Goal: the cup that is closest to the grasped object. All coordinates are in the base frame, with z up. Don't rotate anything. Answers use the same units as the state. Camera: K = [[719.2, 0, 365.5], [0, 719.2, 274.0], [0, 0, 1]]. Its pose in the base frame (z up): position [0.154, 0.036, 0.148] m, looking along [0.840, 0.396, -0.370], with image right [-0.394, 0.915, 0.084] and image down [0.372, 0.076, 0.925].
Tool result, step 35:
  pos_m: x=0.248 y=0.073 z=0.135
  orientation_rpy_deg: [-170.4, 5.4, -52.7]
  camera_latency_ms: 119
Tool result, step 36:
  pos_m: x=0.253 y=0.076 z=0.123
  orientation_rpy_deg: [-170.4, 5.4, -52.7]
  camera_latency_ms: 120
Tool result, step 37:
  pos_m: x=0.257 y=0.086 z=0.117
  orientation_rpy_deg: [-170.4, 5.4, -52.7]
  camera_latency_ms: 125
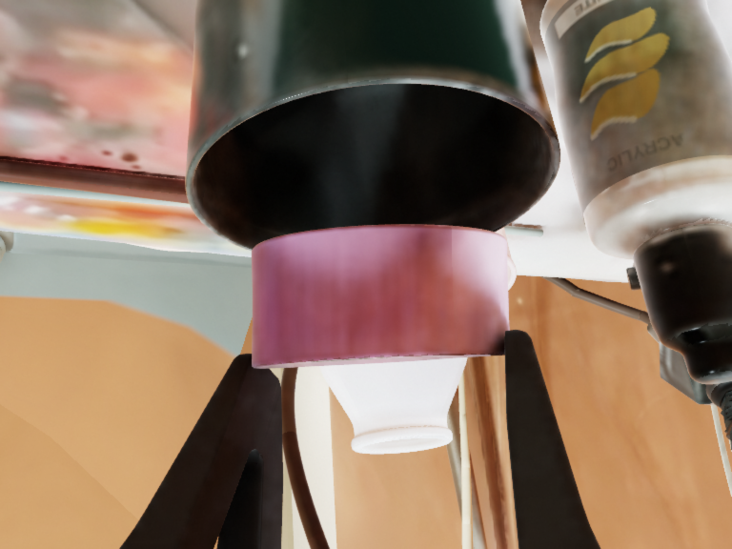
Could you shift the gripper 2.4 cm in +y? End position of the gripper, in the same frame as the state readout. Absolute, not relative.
x=0.257 y=0.110 z=0.117
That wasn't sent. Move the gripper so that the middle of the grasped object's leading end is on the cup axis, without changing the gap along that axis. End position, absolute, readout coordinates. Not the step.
x=0.259 y=0.087 z=0.117
